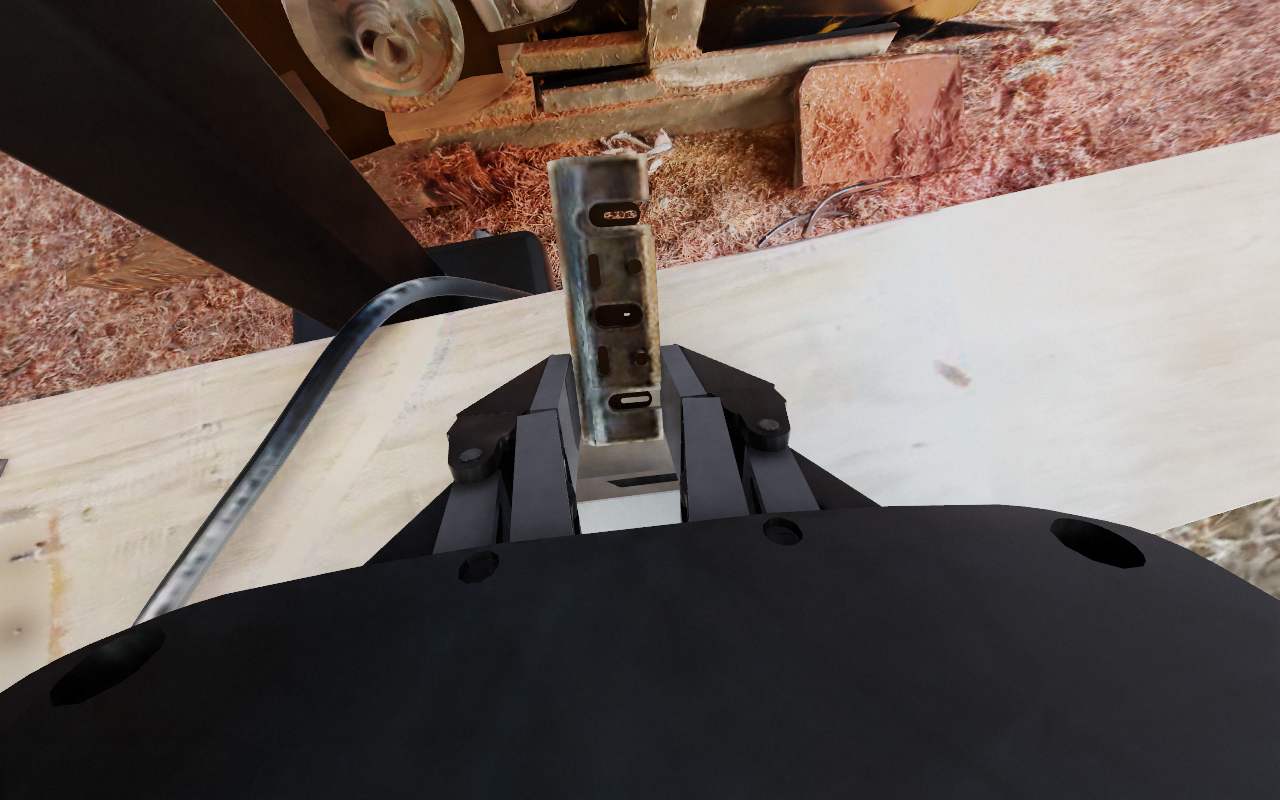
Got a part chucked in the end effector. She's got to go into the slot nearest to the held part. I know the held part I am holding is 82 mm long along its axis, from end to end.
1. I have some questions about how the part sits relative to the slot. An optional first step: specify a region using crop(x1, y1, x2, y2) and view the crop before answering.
crop(350, 10, 940, 600)
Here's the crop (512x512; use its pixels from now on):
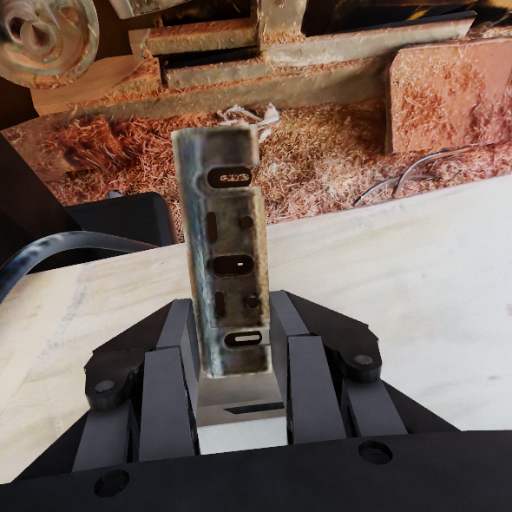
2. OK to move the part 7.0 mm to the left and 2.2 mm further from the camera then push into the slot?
Not yet. That move goes the wrong way. Shift the part 7.0 mm to the right and 2.2 mm further from the camera. Then guide it straight in.
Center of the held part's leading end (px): [237, 374]
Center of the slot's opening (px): [258, 407]
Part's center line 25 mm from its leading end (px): [231, 310]
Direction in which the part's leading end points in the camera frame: [0.07, 0.95, 0.31]
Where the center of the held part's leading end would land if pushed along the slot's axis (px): [241, 412]
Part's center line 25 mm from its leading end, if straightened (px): [230, 311]
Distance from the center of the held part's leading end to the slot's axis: 7.4 mm
